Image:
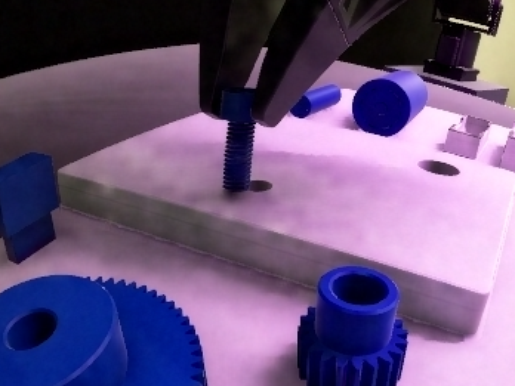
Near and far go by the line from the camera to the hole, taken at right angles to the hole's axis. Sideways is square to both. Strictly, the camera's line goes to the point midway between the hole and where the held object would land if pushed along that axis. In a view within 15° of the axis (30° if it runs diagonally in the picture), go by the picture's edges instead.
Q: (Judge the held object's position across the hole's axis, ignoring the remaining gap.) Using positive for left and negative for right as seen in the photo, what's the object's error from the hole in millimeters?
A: +6.4 mm

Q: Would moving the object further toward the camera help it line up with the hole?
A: No

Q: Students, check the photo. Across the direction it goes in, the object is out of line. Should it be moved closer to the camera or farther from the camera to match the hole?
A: Farther

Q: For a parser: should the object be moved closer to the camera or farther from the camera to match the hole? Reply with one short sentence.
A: It should be moved farther from the camera.

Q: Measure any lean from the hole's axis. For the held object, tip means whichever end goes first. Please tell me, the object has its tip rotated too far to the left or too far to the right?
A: Too far to the left.

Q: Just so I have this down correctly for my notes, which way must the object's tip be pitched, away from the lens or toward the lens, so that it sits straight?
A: Away
